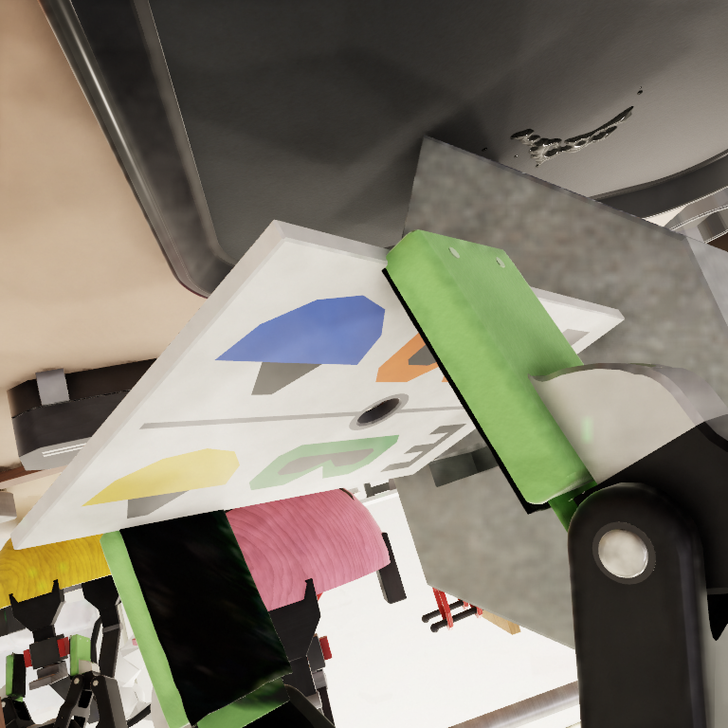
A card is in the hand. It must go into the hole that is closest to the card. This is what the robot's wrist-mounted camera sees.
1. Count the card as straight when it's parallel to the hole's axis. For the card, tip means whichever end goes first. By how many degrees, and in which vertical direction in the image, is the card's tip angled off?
2.1° down
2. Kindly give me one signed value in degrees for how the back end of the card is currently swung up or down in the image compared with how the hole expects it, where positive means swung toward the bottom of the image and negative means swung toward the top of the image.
-2.1°
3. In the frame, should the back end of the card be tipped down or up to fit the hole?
down
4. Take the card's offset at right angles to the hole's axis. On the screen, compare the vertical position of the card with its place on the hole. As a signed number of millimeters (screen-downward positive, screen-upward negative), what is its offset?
-11.0 mm
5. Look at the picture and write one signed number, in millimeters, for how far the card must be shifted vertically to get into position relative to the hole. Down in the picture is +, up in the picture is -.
+11.0 mm
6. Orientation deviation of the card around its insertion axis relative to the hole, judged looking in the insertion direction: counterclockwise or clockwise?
counterclockwise
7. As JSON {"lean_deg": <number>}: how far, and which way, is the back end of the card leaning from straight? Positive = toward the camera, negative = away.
{"lean_deg": 4.0}
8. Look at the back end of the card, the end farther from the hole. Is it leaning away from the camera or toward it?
Toward it
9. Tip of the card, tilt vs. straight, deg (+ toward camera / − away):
-4.0°
